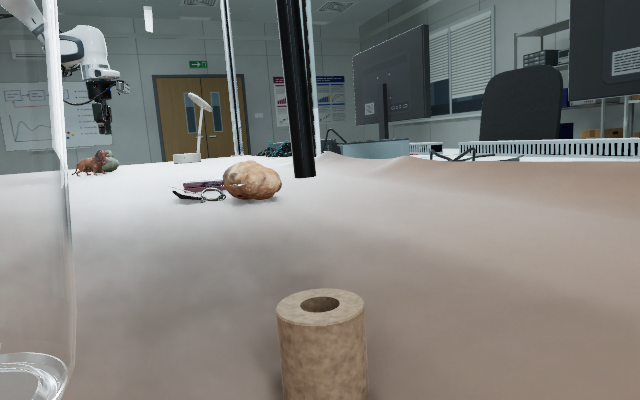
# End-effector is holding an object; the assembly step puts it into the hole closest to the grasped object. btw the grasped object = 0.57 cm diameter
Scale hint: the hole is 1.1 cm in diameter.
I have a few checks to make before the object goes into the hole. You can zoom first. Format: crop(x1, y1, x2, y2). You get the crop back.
crop(140, 40, 500, 400)
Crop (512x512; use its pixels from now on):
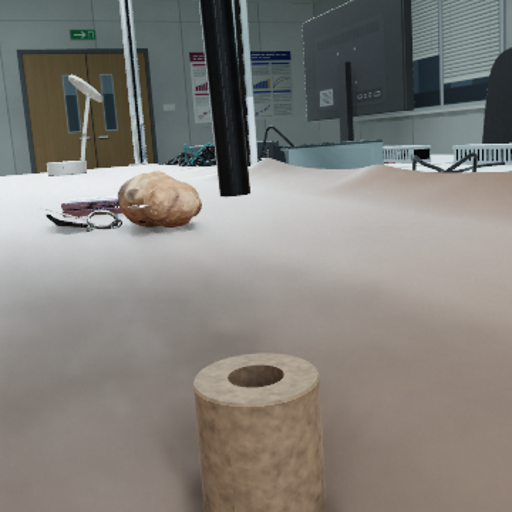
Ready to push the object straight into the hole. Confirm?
Yes. It's lined up and straight, so push it straight in.
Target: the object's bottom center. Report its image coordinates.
(235, 194)
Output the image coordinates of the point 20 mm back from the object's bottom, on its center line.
(224, 85)
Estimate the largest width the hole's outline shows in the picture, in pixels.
56
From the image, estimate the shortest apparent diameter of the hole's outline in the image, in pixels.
22
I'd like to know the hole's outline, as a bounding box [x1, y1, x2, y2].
[228, 364, 284, 387]
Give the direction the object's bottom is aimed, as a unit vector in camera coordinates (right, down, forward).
[0.10, 0.98, 0.17]
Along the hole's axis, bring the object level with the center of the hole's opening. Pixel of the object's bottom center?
(248, 374)
